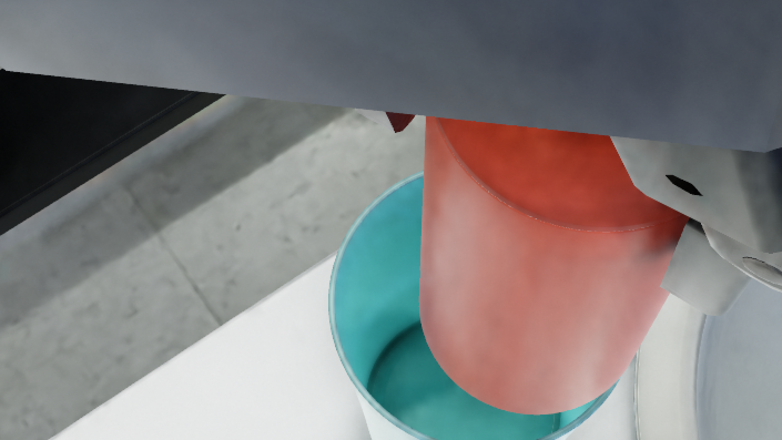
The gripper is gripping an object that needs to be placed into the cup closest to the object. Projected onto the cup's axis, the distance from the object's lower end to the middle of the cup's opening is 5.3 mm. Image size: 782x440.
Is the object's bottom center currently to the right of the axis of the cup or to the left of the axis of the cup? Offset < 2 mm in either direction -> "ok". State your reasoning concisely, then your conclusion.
Bottom at [529, 307], cup at [481, 300]
Gap along the axis ≈ 5.3 mm
Pushed straight in, it lands at [526, 318]
Its miss has a component of 48.4 px right
Scale that way ≈ 6.4 px/mm
Offset = 48.4 / 6.4 = 7.6 mm
Final answer: Right
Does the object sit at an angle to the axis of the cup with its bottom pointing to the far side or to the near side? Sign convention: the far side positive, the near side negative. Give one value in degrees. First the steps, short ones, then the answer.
If it were straight, the object would be seen about 19° from end-on
It's seen about 18° from end-on
Its tail end leans 19 - 18 = 1° to the near side, so its bottom points to the far side
Final answer: 1
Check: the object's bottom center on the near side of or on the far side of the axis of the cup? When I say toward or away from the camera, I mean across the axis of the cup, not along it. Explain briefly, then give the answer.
Bottom at [529, 307], cup at [481, 300]
Gap along the axis ≈ 5.3 mm
Pushed straight in, it lands at [526, 318]
Its miss has a component of 6.0 px to the near side
Scale that way ≈ 6.01 px/mm
Offset = 6.0 / 6.01 = 1.0 mm
Final answer: Near side
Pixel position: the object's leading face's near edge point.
[506, 413]
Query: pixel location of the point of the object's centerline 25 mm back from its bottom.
[544, 255]
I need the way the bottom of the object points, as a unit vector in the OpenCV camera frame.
[0.07, 0.41, 0.91]
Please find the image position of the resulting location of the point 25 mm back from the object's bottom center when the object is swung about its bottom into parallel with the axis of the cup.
[545, 252]
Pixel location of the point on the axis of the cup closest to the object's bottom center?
[483, 290]
